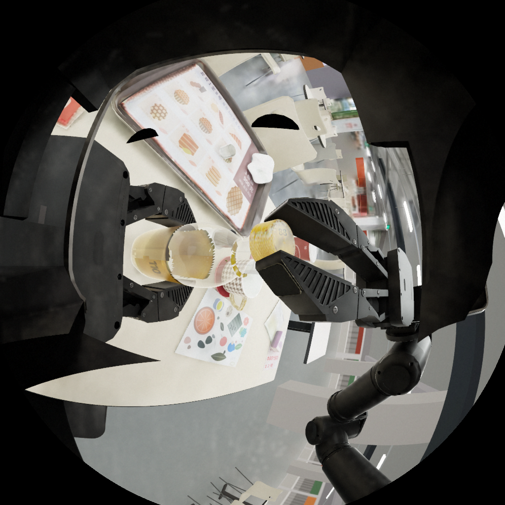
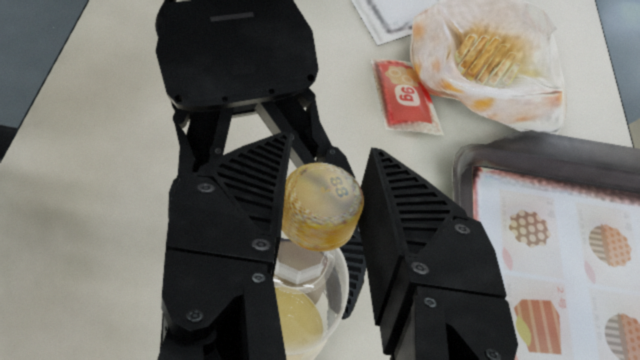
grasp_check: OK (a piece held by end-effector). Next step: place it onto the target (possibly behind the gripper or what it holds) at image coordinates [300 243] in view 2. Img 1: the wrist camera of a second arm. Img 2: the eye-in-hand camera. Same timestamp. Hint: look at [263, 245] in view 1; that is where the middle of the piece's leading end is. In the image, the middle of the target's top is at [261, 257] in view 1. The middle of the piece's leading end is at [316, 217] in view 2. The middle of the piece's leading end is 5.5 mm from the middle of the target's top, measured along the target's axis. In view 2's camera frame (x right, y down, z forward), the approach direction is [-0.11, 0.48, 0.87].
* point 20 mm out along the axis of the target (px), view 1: [286, 258]
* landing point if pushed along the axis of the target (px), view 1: [257, 245]
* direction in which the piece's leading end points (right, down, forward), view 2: [-0.19, 0.63, 0.75]
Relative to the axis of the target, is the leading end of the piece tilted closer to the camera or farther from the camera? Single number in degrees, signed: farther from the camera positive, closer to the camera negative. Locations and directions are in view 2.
-11.6
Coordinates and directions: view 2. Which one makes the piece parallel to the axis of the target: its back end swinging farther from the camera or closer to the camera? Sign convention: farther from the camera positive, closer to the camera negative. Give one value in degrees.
-11.6
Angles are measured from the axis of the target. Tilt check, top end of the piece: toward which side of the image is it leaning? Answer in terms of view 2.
Right
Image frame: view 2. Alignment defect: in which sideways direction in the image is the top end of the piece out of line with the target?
Right
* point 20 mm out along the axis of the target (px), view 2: [304, 222]
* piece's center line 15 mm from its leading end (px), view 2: [324, 194]
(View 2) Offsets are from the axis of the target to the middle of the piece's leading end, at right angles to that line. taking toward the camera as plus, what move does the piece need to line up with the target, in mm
+9.5 mm
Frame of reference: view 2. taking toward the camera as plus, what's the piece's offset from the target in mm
-9.5 mm
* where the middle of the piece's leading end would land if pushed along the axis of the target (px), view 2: [315, 223]
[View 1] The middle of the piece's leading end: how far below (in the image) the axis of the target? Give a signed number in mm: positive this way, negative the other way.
-8.2
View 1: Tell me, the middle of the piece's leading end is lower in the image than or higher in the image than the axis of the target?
higher
